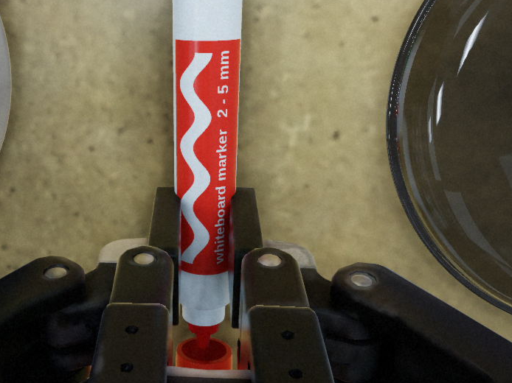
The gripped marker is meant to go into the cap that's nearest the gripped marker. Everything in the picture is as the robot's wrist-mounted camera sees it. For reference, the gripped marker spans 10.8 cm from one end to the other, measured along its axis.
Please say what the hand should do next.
Tilt the gripped marker's back end 4° to the far side, pivoting on its leading end. Shift the gripped marker 1.6 mm to the near side. Then guide it straight in.

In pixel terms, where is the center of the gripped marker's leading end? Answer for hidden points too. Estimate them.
[203, 345]

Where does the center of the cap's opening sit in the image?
[204, 349]

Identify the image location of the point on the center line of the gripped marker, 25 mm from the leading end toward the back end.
[203, 268]

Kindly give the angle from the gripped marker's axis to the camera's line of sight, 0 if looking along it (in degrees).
58

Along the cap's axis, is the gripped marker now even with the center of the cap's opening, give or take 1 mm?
Yes

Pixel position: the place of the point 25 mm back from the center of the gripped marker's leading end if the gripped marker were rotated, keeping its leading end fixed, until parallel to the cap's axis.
[204, 265]

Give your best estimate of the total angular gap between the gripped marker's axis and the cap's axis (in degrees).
4

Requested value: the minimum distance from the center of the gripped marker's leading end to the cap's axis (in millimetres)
1.7
